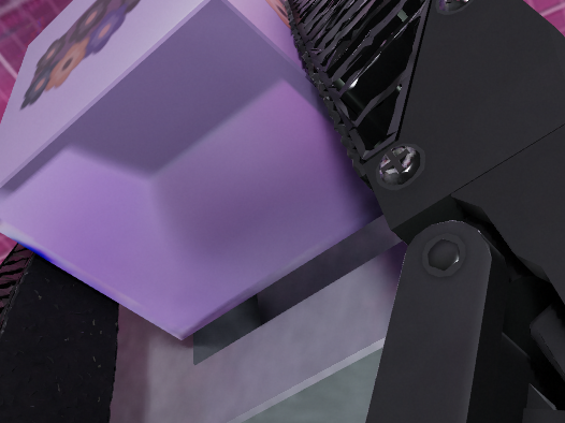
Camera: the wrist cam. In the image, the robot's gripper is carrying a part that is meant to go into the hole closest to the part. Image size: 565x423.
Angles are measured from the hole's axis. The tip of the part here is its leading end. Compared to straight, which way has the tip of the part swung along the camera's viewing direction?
Away from the camera
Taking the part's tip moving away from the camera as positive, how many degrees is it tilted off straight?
3°
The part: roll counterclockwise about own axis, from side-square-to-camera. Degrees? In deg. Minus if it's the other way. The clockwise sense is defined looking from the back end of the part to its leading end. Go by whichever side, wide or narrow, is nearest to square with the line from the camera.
-25
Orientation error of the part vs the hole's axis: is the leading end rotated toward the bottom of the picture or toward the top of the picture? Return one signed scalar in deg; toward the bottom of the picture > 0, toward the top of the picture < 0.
-1
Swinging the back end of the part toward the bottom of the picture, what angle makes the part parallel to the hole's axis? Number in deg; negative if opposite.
-1
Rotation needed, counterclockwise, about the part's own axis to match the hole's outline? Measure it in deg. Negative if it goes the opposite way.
-1
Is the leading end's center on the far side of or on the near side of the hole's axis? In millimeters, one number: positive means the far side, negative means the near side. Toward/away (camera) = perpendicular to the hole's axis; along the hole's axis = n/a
0.3
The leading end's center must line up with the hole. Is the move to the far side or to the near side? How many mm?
0.3 mm to the near side
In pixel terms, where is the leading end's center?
(269, 169)
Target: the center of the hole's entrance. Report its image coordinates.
(289, 183)
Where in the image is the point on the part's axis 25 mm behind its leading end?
(203, 117)
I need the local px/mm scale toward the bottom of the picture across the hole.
3.8
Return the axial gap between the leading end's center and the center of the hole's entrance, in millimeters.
7.1
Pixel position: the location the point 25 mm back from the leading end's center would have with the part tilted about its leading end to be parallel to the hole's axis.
(202, 113)
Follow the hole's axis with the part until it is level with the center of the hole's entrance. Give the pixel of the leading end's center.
(286, 184)
